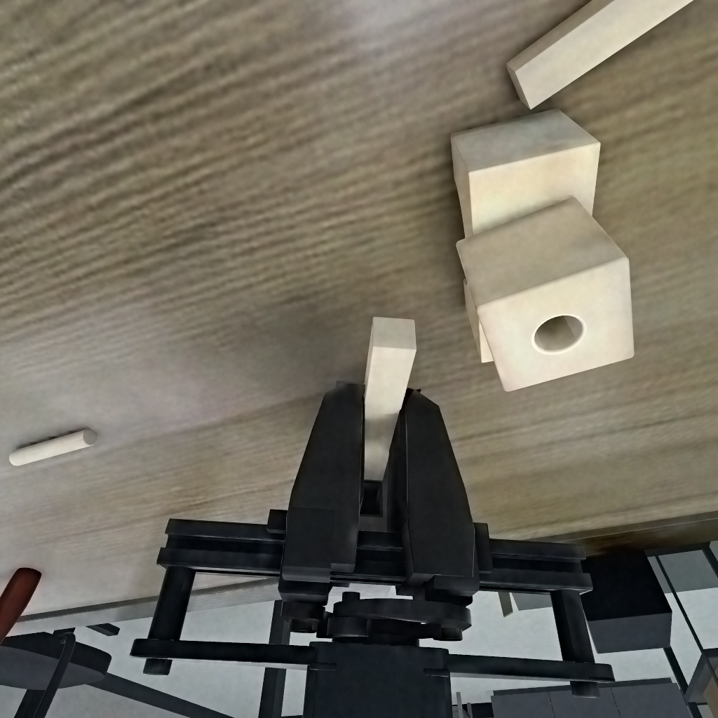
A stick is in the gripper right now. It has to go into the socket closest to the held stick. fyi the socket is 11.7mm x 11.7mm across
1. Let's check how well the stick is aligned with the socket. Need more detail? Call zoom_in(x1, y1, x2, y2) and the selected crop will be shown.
zoom_in(280, 390, 440, 550)
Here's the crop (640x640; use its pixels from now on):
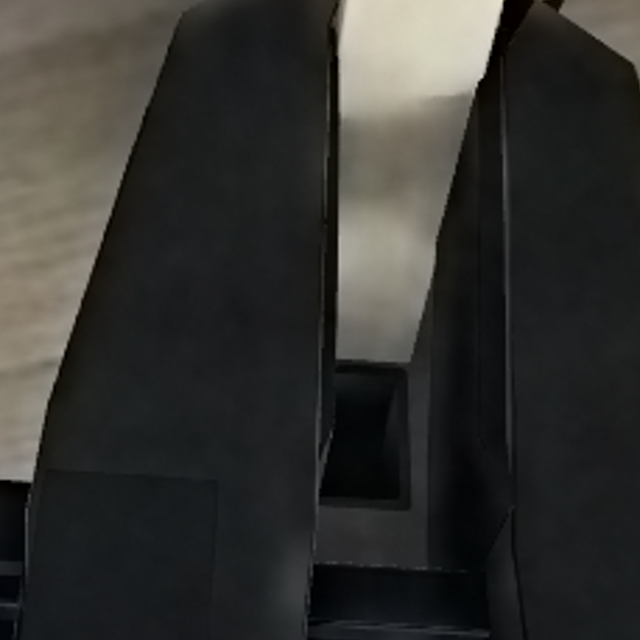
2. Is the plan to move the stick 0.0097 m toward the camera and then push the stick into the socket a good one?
No. Tilt the stick's tail end 8° away from the camera, pivoting on its leading end. Then make that move, and slide it straight in.
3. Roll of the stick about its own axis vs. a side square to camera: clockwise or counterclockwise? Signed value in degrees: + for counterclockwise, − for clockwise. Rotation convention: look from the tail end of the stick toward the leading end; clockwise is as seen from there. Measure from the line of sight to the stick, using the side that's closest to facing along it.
9
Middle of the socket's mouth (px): (331, 432)
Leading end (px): (353, 307)
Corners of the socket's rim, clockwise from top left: (265, 368), (397, 376), (400, 500), (261, 492)
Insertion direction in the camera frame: [-0.10, 0.74, 0.67]
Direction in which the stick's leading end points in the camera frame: [-0.07, 0.64, 0.77]
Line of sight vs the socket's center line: 31°
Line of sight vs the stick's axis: 27°
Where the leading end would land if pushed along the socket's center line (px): (347, 337)
